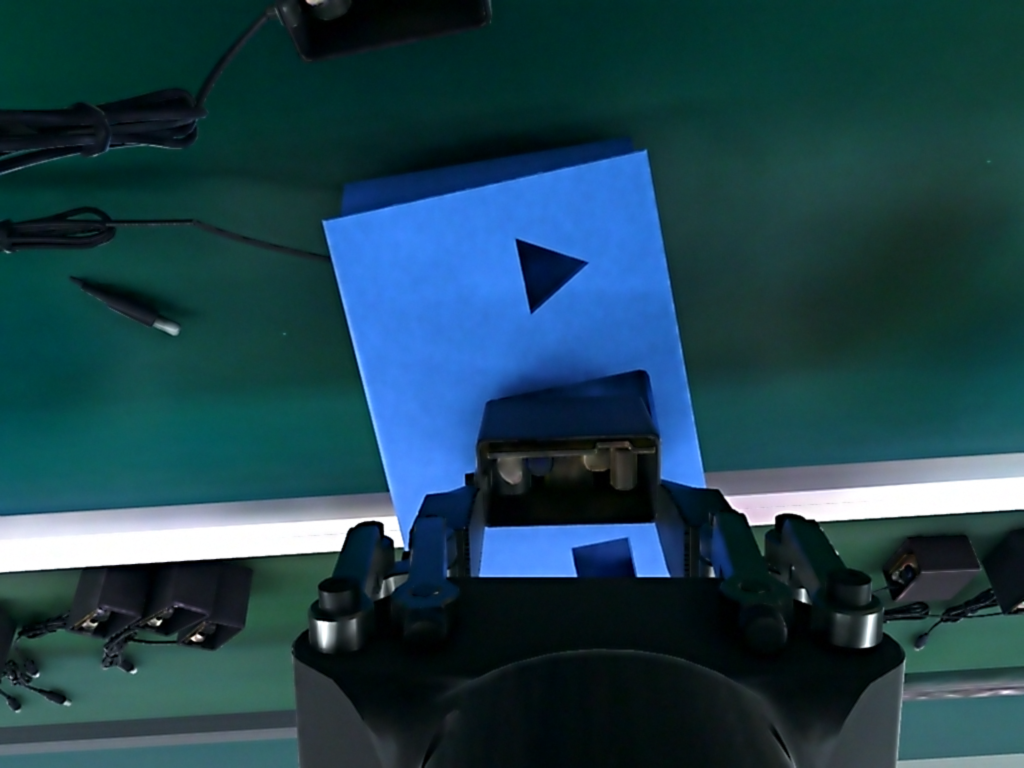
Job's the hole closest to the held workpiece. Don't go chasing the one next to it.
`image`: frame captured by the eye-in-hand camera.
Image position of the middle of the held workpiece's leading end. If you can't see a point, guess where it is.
[564, 435]
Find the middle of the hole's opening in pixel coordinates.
[576, 426]
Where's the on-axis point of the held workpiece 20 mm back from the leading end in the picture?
[566, 457]
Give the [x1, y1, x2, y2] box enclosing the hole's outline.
[488, 367, 663, 482]
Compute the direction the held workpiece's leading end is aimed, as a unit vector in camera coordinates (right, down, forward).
[0.03, -0.25, 0.97]
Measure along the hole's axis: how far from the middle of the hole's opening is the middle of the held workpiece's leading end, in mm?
Can't tell exactly when looking along the axis: roughly 0 to 8 mm. A side view would settle it.
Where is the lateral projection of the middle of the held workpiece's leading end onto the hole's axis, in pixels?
[576, 428]
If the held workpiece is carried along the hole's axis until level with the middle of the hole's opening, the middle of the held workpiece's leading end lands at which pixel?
[564, 433]
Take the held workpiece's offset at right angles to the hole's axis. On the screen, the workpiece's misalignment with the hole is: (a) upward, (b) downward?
(b) downward
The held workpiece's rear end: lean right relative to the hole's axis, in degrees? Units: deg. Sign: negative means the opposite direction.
-1
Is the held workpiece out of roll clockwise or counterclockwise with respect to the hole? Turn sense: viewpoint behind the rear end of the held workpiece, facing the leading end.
clockwise
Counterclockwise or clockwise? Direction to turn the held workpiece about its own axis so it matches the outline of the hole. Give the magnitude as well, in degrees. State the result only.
10° counterclockwise
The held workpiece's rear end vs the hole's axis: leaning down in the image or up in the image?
down
